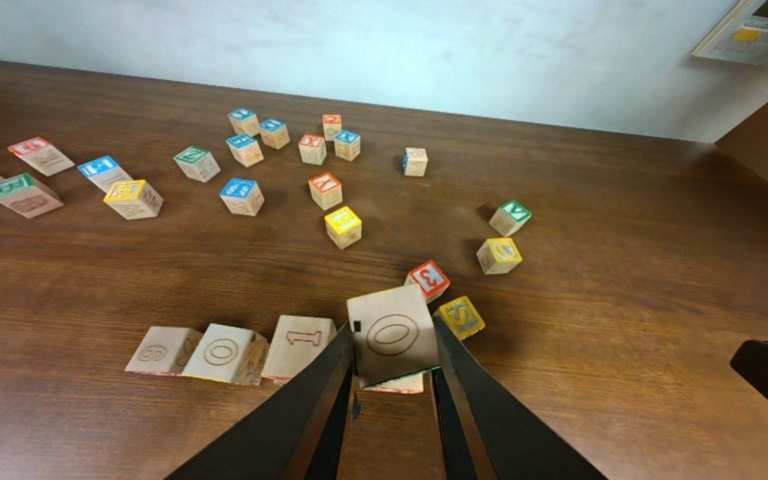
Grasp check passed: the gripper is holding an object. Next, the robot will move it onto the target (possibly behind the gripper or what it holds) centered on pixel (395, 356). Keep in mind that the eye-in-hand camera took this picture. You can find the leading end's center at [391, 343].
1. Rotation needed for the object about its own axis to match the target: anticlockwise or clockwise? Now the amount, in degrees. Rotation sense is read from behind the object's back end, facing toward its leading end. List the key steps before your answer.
Across its leading end, its midline runs from [360, 351] to [421, 335]
Matched to the target, that would run from [360, 341] to [423, 345]
So it's rolled about 17° anticlockwise
Answer: clockwise, 17 degrees
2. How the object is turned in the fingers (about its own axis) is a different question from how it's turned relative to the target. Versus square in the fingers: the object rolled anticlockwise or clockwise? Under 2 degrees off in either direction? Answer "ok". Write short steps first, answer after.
Across its leading end, its midline runs from [360, 351] to [421, 335]
Square in the fingers, that would run from [359, 342] to [423, 343]
So it's rolled about 15° anticlockwise
Answer: anticlockwise
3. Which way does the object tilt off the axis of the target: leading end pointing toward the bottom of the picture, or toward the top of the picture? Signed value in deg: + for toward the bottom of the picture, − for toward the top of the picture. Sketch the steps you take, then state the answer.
Leading end at [391, 343]
20 mm back along its center line: [392, 334]
If it were straight, that would be at [397, 332]
The difference has a component of 1.8 px toward the bottom of the picture
At about 2.66 px/mm, that's 1.8 / 2.66 = 0.7 mm
Its back end leans asin(0.7 / 20) = 2° that way, so its leading end points toward the top of the picture
Answer: -2
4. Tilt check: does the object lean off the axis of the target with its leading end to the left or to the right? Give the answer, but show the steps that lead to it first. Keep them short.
Leading end at [391, 343]
20 mm back along its center line: [392, 334]
If it were straight, that would be at [397, 332]
The difference has a component of 4.6 px to the left
At about 2.5 px/mm, that's 4.6 / 2.5 = 1.8 mm
Its back end leans asin(1.8 / 20) = 5° that way, so its leading end points to the right
Answer: right
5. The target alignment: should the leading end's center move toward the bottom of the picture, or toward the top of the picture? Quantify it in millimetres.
down, 2.6 mm
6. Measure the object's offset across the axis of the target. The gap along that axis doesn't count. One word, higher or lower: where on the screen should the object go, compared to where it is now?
lower
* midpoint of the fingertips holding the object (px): [394, 331]
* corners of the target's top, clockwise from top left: [370, 324], [421, 329], [423, 392], [364, 387]
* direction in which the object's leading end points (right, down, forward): [0.01, 0.55, 0.83]
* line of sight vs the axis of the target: 11 degrees
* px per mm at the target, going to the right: 1.8
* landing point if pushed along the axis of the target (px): [387, 350]
